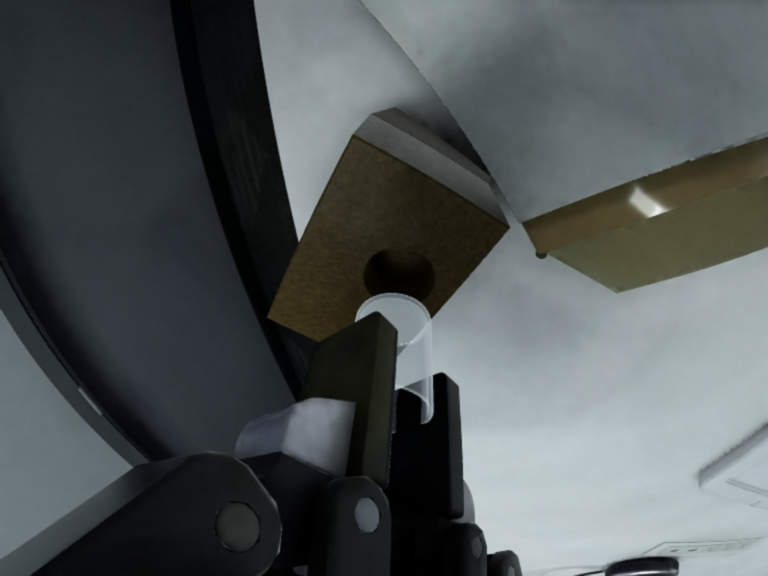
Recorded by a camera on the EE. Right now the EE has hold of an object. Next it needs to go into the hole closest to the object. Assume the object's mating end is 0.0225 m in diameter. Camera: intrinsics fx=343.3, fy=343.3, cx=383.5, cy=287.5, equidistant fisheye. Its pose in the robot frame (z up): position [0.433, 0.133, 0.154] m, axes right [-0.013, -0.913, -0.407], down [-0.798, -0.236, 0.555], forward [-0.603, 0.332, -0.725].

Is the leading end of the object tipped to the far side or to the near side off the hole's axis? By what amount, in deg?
1° to the near side

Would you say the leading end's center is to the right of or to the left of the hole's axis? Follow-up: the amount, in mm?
0 mm

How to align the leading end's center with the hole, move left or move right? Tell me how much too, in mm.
0 mm

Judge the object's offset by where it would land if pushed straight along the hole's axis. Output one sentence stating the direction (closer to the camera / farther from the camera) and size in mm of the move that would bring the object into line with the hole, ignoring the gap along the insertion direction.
Move it 2 mm farther from the camera.

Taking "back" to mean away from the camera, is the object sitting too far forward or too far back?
too far forward

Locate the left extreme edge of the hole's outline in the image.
(363,275)

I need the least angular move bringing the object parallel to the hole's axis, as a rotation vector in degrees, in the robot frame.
[0, 1, 0]

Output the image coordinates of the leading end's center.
(393,320)

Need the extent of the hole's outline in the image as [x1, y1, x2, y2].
[363, 247, 435, 306]

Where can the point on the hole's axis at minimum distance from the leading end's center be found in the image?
(394,325)

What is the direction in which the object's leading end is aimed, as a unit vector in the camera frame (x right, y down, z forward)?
[0.09, -0.61, 0.78]

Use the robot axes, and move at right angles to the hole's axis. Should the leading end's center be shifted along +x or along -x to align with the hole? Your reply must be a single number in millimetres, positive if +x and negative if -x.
-2

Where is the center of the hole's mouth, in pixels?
(399,278)

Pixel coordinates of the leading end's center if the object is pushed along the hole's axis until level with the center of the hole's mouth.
(398,273)

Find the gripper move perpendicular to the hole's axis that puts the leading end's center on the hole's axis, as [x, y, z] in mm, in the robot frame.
[-2.2, -0.3, -0.1]

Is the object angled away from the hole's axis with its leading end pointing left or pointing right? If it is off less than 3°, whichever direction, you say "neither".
neither

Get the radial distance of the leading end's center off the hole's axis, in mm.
2
